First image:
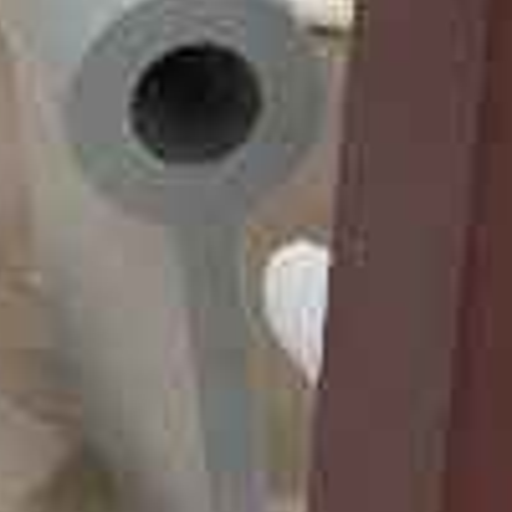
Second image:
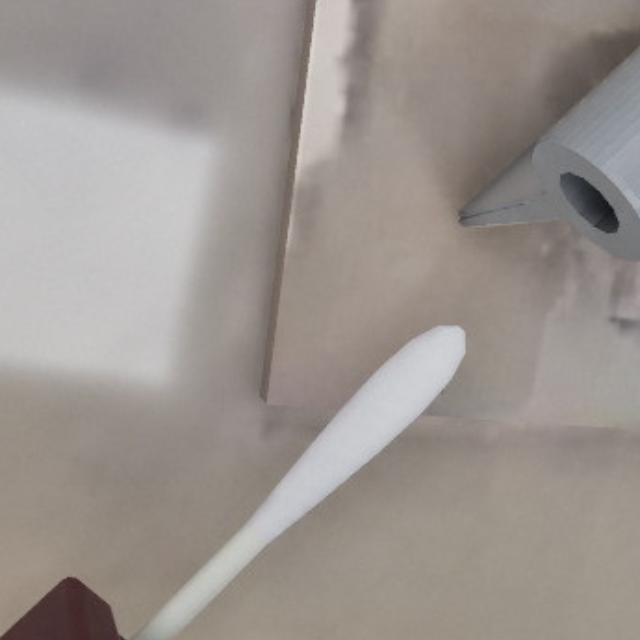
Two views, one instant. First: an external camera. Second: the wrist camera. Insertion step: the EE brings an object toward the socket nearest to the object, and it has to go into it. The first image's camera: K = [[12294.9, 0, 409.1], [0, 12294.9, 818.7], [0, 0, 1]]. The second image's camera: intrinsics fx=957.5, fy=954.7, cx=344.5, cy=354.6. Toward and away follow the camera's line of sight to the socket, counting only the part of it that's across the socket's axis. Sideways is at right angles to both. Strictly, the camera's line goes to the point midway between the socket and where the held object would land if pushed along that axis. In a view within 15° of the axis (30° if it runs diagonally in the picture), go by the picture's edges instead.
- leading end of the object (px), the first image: (291, 265)
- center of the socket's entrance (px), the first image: (196, 105)
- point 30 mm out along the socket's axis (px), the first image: (350, 385)
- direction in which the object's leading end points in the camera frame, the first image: [-0.25, -0.39, 0.88]
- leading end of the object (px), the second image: (460, 329)
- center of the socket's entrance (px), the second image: (588, 203)
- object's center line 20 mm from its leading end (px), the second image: (280, 510)
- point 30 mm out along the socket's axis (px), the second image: (306, 464)
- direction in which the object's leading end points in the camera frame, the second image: [0.70, -0.69, 0.15]
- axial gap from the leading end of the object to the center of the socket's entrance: 14 mm
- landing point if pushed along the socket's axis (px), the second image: (585, 214)
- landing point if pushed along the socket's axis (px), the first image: (221, 139)

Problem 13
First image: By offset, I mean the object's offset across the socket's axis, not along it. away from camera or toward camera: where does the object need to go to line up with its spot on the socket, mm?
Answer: toward camera, 2 mm

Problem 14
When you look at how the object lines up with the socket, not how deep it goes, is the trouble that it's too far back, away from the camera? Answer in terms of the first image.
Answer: Yes

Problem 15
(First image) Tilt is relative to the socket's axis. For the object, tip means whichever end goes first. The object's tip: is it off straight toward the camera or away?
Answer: Away, by 4°.

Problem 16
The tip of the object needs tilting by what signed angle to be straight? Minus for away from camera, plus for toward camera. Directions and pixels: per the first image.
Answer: +4°
